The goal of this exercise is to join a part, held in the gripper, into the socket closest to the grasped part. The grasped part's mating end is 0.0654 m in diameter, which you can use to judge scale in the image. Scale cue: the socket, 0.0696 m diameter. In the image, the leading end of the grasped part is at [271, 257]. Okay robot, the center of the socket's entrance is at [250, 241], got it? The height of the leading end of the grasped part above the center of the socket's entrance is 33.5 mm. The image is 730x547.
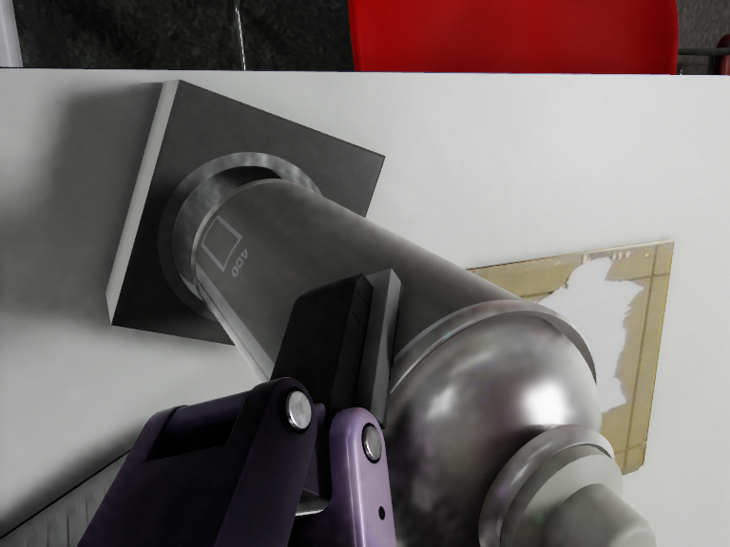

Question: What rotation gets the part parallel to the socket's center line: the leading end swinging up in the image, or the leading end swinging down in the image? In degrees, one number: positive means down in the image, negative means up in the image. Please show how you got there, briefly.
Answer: Leading end at [271, 257]
50 mm back along its center line: [319, 299]
If it were straight, that would be at [313, 291]
The difference has a component of 8.4 px down in the image
At about 2.75 px/mm, that's 8.4 / 2.75 = 3.1 mm
Its tail end leans asin(3.1 / 50) = 4° that way, so its leading end points up in the image
Answer: 4
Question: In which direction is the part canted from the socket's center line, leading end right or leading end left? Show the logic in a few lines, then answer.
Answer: Leading end at [271, 257]
50 mm back along its center line: [319, 299]
If it were straight, that would be at [313, 291]
The difference has a component of 5.8 px right
At about 2.76 px/mm, that's 5.8 / 2.76 = 2.1 mm
Its tail end leans asin(2.1 / 50) = 2° that way, so its leading end points left
Answer: left
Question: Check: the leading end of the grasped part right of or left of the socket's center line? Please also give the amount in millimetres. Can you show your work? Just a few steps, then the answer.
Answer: Leading end at [271, 257], socket at [250, 241]
Gap along the axis ≈ 33.5 mm
Pushed straight in, it lands at [250, 239]
Its miss has a component of 0.2 px right
Scale that way ≈ 2.13 px/mm
Offset = 0.2 / 2.13 = 0.1 mm
Answer: right, 0.1 mm
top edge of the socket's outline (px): [246, 165]
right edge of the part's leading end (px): [342, 247]
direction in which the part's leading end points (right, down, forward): [-0.46, -0.31, 0.83]
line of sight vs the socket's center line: 19 degrees
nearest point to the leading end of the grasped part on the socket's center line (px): [271, 259]
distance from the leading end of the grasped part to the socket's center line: 0.8 mm
